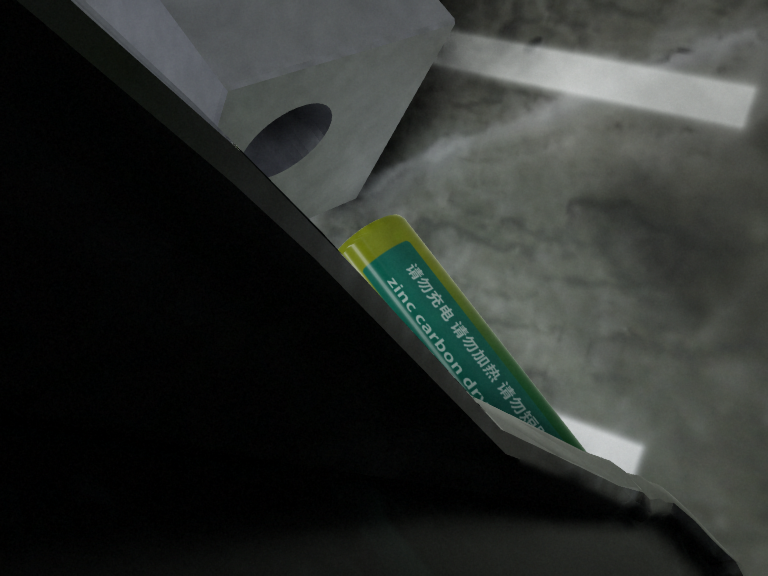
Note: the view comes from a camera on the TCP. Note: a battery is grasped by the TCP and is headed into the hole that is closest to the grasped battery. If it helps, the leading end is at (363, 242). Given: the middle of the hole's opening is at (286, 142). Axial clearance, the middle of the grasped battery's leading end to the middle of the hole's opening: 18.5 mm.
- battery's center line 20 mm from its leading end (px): (475, 390)
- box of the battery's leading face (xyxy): [324, 211, 401, 272]
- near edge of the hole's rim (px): (271, 122)
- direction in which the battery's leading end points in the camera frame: [-0.58, -0.77, 0.25]
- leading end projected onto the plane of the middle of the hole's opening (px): (270, 117)
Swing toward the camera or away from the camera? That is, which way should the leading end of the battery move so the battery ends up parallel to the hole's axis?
toward
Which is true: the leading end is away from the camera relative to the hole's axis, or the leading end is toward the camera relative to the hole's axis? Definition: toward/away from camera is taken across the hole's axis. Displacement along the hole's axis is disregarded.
toward
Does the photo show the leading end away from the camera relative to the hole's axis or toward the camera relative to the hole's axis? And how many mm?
toward, 8.0 mm
